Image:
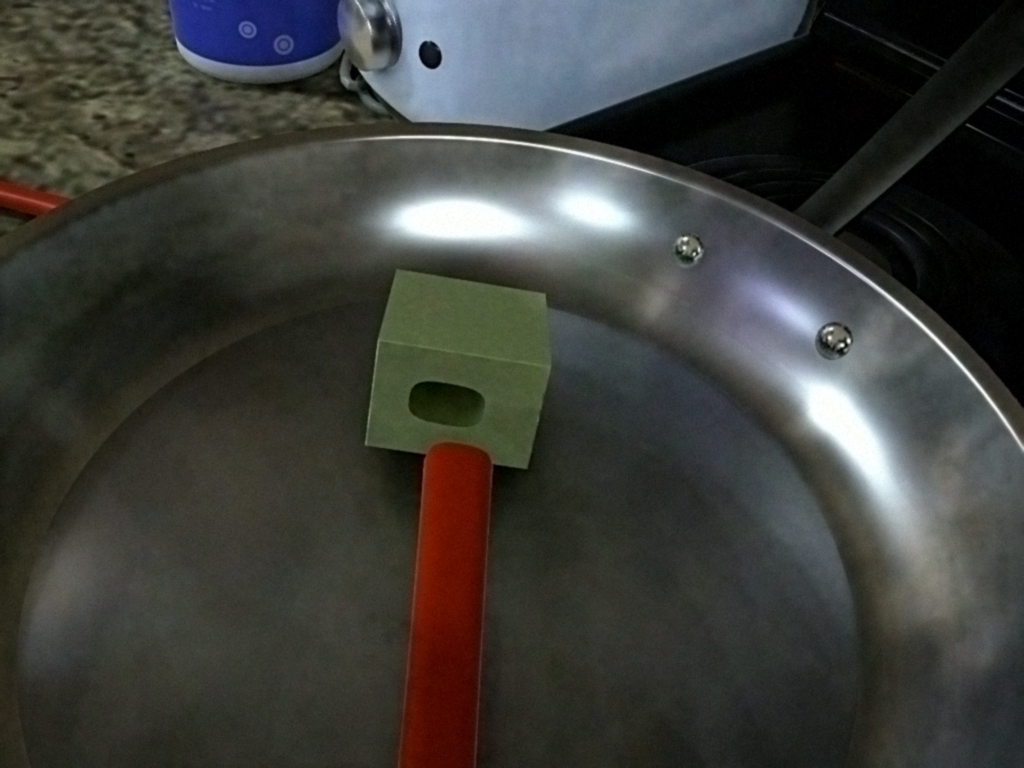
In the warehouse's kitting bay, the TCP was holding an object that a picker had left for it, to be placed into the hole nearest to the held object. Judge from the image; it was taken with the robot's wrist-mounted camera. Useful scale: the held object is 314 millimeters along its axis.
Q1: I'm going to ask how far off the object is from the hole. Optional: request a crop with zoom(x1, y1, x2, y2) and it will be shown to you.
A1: zoom(290, 290, 630, 630)
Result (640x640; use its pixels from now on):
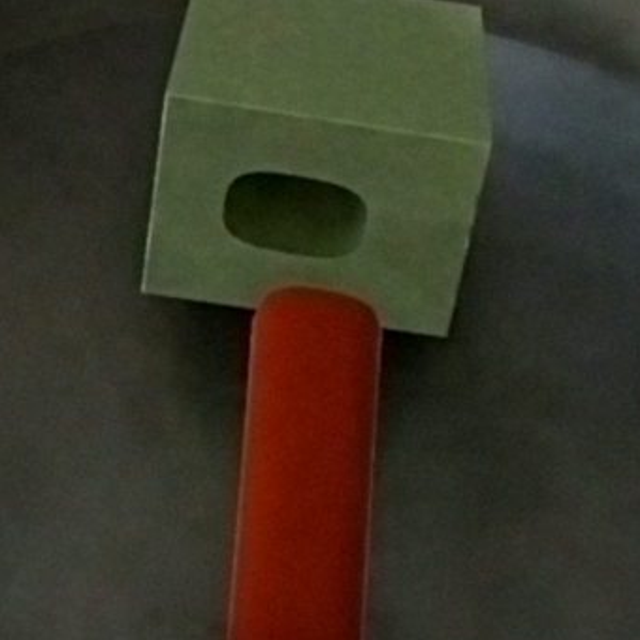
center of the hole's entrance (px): (295, 215)
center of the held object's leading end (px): (319, 298)
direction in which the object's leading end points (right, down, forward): [0.01, -0.66, 0.76]
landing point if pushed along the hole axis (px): (328, 187)
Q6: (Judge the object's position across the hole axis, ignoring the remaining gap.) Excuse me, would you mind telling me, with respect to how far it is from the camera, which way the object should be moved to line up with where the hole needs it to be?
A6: Farther from the camera
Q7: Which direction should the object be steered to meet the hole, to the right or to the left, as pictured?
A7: It should be steered to the left.
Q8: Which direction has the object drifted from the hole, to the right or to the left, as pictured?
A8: It has drifted to the right.
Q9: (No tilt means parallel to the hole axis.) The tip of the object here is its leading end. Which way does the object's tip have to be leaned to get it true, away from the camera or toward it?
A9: Away
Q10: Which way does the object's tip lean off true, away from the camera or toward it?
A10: Toward
